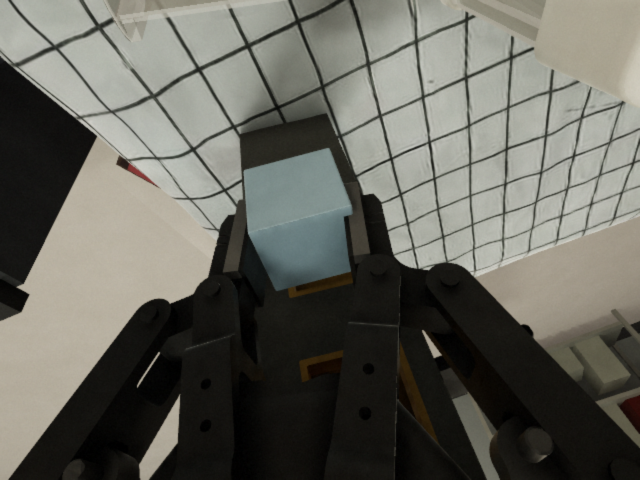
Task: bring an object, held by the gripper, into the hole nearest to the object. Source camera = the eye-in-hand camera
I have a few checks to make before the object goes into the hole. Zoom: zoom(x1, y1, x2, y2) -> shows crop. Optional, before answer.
zoom(170, 160, 460, 450)
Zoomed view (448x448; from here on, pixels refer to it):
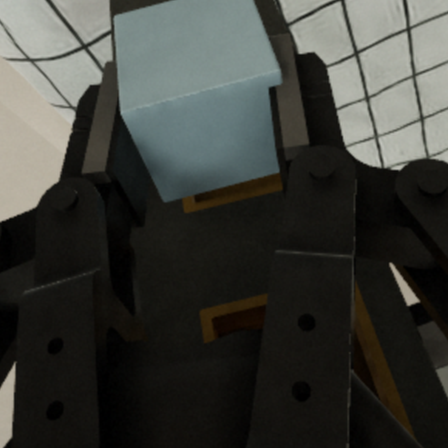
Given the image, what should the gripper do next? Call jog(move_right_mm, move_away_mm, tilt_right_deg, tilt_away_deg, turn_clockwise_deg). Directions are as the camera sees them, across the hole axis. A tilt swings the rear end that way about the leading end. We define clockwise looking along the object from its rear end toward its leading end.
jog(5.4, 19.9, 2, 1, 0)
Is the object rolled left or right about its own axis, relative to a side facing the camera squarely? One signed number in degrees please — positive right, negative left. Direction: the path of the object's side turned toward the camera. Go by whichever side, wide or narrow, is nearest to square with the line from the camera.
-3
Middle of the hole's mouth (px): (237, 146)
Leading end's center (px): (217, 135)
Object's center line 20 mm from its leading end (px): (202, 85)
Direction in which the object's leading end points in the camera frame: [0.17, 0.65, 0.74]
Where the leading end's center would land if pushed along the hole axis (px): (232, 195)
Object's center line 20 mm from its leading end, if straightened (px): (205, 84)
